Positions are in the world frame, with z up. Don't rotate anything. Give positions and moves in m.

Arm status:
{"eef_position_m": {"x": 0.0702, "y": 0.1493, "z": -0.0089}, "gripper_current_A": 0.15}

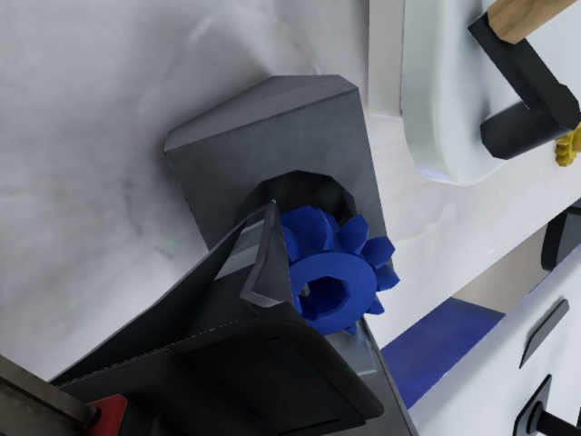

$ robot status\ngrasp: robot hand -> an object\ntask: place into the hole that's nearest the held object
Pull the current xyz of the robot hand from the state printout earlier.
{"x": 0.0702, "y": 0.1493, "z": -0.0089}
